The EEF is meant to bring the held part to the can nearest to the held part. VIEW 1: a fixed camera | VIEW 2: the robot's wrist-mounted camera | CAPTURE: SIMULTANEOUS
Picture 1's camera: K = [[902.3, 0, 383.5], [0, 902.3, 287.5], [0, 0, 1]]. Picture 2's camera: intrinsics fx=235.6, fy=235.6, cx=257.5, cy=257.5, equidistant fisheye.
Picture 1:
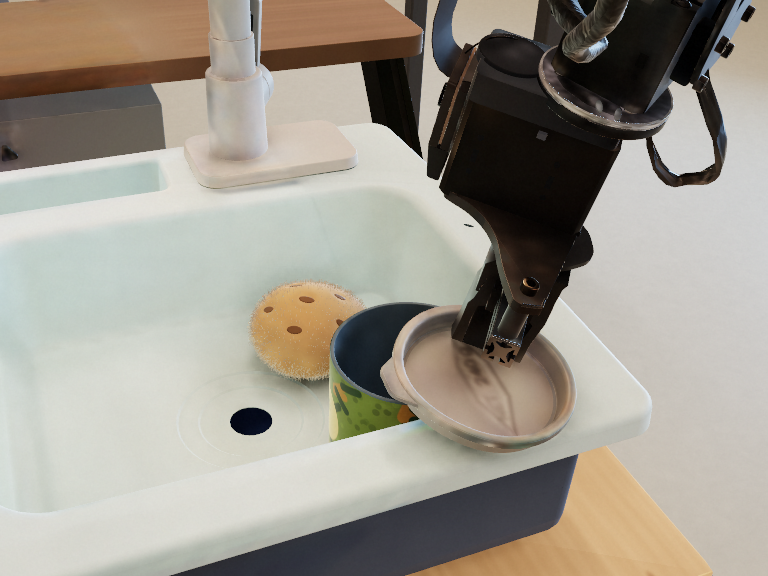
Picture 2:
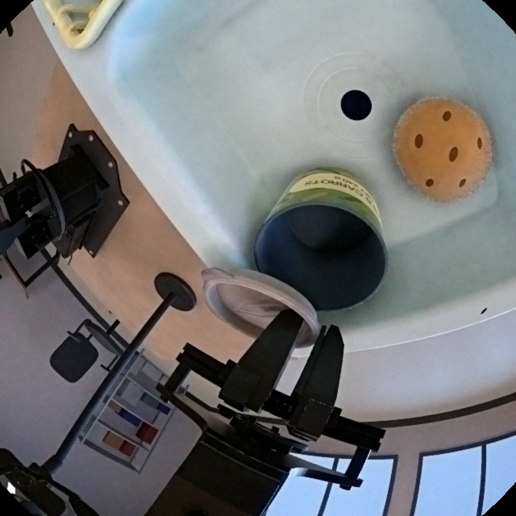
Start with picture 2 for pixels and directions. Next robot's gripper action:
Tilt the held part's back end 2° right and 12° toward the camera, pivoting on its leading end. Shift the held part 19.4 mm right and 30.6 mm toward the camera. Then push it straight in.
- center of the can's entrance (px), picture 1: (413, 349)
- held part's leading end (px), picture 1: (478, 386)
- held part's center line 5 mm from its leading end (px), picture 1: (482, 376)
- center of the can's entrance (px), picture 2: (319, 266)
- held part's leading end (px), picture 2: (264, 305)
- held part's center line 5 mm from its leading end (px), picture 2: (260, 313)
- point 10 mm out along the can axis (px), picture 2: (316, 280)
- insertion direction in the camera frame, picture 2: [0.33, -0.58, 0.74]
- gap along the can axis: 7.3 mm
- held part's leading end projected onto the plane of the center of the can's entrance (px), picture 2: (268, 295)
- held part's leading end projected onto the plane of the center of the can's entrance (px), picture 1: (475, 402)
